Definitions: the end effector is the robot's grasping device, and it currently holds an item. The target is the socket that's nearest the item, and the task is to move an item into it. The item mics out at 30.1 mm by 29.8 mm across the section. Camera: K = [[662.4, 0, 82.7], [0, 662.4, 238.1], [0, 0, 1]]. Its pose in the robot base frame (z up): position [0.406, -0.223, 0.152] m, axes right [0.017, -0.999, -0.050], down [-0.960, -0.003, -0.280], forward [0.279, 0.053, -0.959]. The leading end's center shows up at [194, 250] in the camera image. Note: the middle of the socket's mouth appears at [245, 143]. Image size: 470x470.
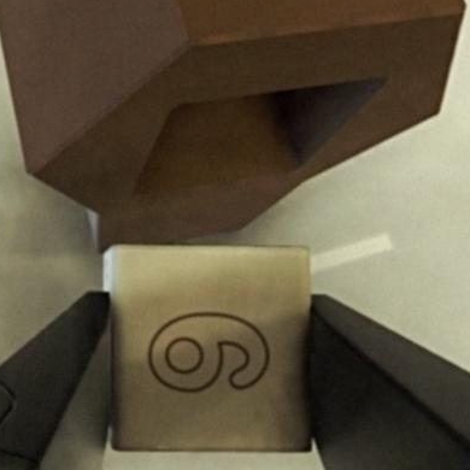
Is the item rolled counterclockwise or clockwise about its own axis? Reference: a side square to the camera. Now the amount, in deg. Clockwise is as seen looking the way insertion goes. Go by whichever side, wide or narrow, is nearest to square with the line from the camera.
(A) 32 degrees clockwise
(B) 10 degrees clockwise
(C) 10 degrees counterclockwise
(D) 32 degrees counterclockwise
B
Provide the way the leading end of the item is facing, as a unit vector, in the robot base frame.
[0.98, -0.01, 0.21]
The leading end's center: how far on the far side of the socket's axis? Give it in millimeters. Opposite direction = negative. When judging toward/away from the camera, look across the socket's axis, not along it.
9.7
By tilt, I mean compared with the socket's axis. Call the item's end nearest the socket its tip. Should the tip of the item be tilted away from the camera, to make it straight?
Yes
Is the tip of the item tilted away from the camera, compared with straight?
No
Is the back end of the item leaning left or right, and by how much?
Left, 15°
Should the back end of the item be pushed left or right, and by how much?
Right, 15°
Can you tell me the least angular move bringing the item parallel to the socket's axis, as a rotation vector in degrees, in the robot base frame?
[-3, 12, 13]
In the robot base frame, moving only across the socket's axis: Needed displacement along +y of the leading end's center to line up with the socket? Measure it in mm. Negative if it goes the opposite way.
-9.8
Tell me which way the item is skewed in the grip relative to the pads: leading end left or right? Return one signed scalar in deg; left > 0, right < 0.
0
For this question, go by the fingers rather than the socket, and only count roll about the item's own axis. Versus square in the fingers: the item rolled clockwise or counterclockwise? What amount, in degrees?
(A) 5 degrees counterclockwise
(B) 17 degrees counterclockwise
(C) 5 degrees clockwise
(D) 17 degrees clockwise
C
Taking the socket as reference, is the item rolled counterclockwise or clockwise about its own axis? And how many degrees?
Counterclockwise, 6 degrees
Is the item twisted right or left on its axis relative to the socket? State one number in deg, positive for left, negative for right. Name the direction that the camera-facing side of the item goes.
6
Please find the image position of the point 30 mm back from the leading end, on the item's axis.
[194, 429]
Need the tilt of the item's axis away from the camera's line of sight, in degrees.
87 degrees
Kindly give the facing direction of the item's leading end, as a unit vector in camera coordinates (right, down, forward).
[0.01, -1.00, 0.07]
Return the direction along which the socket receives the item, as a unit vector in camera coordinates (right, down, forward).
[-0.20, -0.94, 0.28]
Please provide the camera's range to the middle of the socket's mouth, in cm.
10.9 cm
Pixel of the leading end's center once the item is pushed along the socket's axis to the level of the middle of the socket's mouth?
[177, 184]
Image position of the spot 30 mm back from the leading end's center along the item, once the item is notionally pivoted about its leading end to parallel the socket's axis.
[242, 429]
